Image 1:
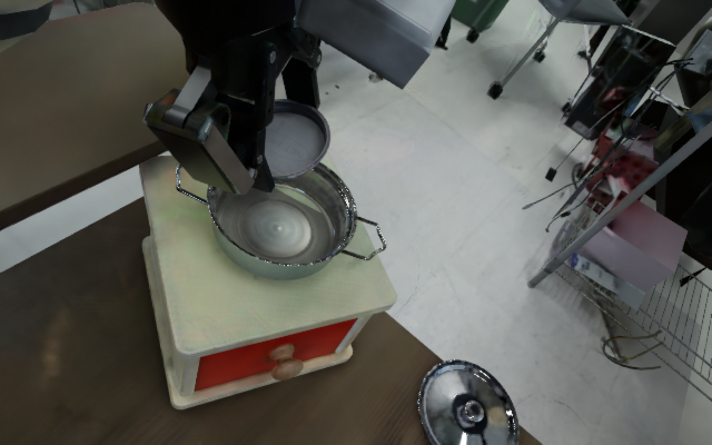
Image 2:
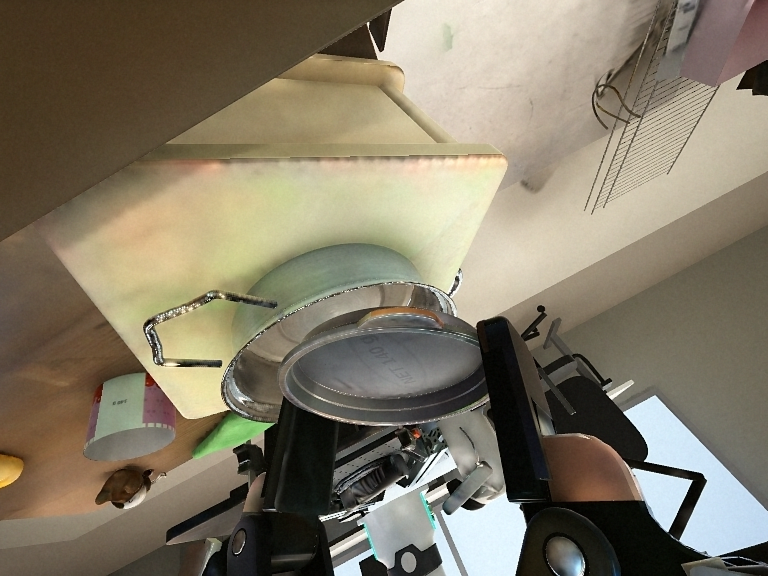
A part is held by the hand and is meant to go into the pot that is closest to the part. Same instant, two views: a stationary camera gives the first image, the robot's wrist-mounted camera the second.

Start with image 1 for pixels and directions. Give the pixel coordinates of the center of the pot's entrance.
(286, 201)

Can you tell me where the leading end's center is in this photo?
(281, 145)

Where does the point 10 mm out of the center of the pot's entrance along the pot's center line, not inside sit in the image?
(289, 191)

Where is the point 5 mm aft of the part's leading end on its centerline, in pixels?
(280, 140)

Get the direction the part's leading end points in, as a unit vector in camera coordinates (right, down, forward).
[0.00, 0.50, 0.87]

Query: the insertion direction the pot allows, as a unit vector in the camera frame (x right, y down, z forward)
[-0.32, 0.60, 0.73]

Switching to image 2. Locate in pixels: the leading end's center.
(391, 361)

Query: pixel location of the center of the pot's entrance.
(353, 364)

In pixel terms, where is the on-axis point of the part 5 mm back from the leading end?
(392, 376)

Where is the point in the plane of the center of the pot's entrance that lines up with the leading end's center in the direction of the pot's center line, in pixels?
(370, 315)

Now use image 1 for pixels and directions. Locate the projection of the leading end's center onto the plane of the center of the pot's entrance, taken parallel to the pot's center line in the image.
(275, 164)

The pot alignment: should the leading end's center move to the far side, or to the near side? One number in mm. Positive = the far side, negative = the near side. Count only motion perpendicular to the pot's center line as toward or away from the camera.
-30.4

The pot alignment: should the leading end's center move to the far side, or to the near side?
near side

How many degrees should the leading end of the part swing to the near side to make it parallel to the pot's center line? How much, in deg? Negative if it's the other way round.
12

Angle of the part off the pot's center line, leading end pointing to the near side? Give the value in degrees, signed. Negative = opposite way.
-12

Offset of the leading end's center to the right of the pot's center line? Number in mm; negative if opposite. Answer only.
-13.7

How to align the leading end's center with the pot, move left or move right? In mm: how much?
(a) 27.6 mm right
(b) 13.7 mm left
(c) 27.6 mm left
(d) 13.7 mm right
d

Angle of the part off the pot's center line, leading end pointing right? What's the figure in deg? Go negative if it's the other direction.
17
